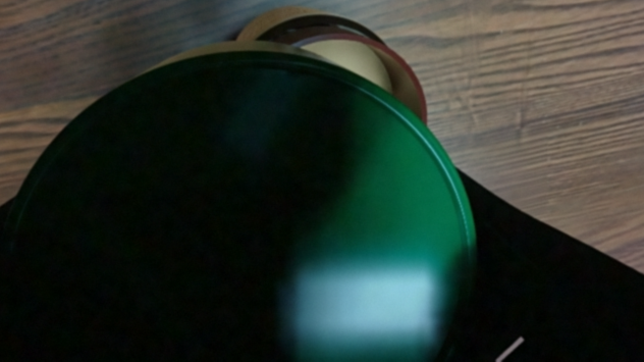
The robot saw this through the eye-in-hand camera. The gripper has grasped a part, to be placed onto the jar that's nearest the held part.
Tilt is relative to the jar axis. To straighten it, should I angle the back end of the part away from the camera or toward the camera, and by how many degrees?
Away from the camera, 7 degrees
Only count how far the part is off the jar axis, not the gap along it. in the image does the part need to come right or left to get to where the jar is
right
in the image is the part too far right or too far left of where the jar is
too far left
